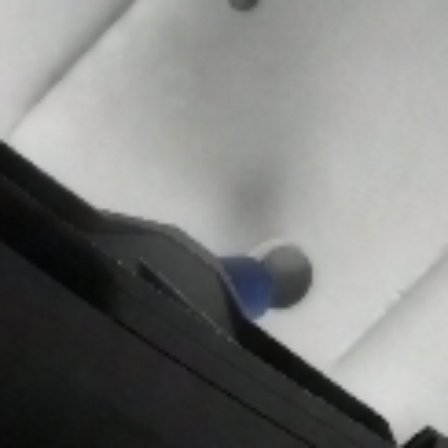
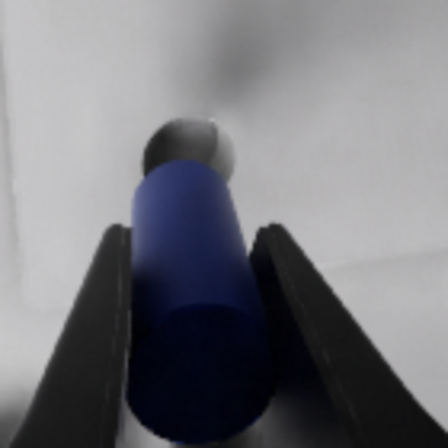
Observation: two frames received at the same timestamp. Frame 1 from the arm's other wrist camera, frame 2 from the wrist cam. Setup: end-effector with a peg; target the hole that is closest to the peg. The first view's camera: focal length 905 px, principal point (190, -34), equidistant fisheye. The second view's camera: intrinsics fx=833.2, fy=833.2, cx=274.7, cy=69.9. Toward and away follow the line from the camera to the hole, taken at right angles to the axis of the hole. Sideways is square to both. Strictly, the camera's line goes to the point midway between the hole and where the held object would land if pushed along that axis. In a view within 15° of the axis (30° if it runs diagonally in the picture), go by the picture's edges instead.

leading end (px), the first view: (241, 289)
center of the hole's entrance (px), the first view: (277, 274)
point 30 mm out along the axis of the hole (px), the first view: (244, 269)
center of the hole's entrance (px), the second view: (190, 161)
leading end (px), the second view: (182, 207)
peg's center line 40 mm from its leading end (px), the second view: (197, 333)
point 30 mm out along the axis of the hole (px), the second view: (232, 225)
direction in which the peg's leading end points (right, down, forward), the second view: [-0.15, -0.19, 0.97]
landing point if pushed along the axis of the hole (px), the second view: (160, 167)
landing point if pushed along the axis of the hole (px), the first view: (262, 291)

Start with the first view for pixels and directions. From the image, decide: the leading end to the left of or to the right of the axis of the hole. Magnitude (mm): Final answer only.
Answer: left, 3.7 mm

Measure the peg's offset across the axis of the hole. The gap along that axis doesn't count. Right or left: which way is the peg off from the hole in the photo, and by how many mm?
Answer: Left, 3.7 mm

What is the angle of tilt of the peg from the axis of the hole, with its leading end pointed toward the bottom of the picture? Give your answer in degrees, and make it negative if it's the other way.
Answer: -5

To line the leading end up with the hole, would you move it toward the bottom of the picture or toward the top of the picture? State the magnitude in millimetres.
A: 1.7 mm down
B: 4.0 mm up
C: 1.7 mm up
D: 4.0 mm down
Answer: B

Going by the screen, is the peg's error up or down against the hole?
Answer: The error is down on the screen.

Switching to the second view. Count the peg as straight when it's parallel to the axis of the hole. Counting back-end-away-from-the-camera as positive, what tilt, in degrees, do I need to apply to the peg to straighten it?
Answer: 6 degrees

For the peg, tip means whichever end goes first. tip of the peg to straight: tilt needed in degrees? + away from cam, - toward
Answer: -6°

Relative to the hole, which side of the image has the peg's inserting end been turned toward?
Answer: Right
